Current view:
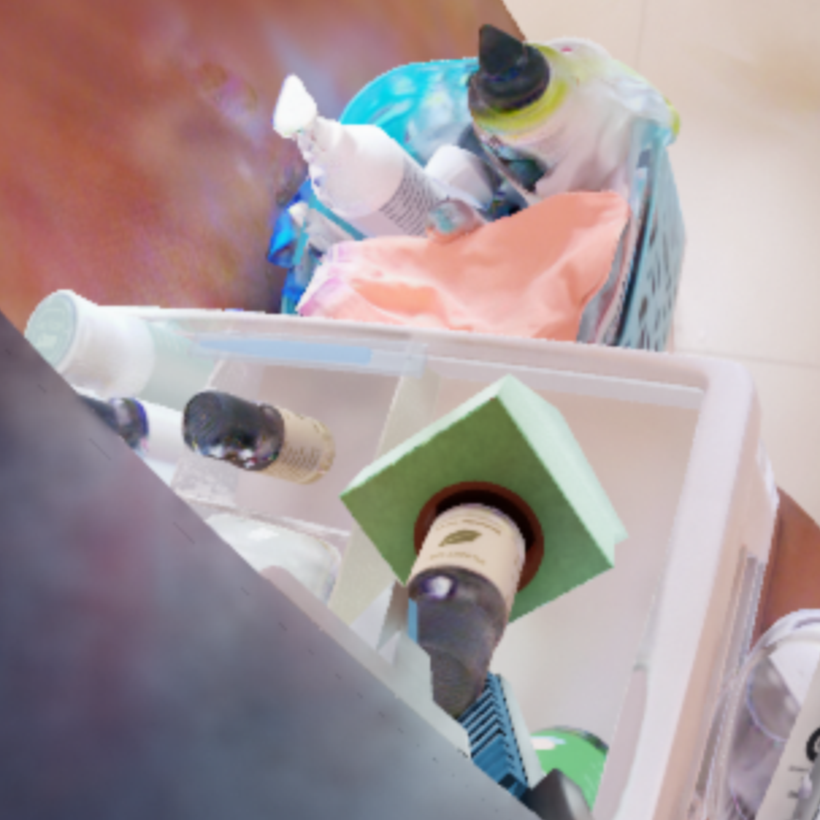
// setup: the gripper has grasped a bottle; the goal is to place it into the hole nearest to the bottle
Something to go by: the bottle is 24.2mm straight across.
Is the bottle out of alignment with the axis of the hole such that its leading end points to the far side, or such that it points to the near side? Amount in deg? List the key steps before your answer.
If it were straight, the bottle would be seen about 25° from end-on
It's seen about 29° from end-on
Its tail end leans 29 - 25 = 4° to the far side, so its leading end points to the near side
Final answer: Near side, 4°
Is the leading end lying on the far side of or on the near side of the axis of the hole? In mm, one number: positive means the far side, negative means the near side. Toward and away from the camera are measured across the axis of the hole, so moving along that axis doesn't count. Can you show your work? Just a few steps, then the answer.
Leading end at (476, 546), hole at (478, 543)
Gap along the axis ≈ 3.1 mm
Pushed straight in, it lands at (478, 541)
Its miss has a component of 1.8 px to the near side
Scale that way ≈ 3.64 px/mm
Offset = 1.8 / 3.64 = 0.5 mm
Final answer: -0.5
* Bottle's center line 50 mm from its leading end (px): (435, 663)
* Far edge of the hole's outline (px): (459, 590)
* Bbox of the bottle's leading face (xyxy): [428, 501, 525, 588]
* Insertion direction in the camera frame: [0.20, -0.30, 0.93]
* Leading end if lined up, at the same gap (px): (476, 548)
